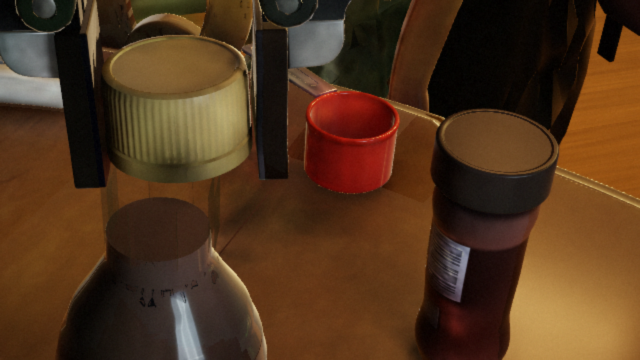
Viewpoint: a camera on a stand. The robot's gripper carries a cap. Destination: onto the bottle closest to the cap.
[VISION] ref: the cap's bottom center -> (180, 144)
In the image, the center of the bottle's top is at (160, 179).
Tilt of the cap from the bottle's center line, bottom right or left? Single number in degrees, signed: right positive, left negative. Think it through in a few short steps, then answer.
Bottom at (180, 144)
20 mm back along its center line: (174, 65)
If it were straight, that would be at (179, 68)
The difference has a component of 4.3 px left
At about 4.61 px/mm, that's 4.3 / 4.61 = 0.9 mm
Its top leans asin(0.9 / 20) = 3° that way, so its bottom points right
Final answer: 3
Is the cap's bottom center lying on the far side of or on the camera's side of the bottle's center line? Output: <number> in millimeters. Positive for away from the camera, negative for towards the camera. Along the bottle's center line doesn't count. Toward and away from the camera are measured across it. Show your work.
Bottom at (180, 144), bottle at (160, 179)
Gap along the axis ≈ 8.3 mm
Pushed straight on, it lands at (180, 174)
Its miss has a component of 4.4 px away from the camera
Scale that way ≈ 2.51 px/mm
Offset = 4.4 / 2.51 = 1.8 mm
Final answer: 1.8
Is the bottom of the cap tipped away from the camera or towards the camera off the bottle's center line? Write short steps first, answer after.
If it were straight, the cap would be seen about 56° from end-on
It's seen about 60° from end-on
Its top leans 60 - 56 = 4° away from the camera, so its bottom points towards the camera
Final answer: towards
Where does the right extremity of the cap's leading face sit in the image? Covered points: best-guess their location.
(253, 140)
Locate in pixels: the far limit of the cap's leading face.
(179, 109)
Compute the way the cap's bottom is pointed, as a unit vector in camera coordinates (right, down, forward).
[-0.01, 0.85, 0.53]
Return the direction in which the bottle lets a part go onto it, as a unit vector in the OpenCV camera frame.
[-0.06, 0.81, 0.58]
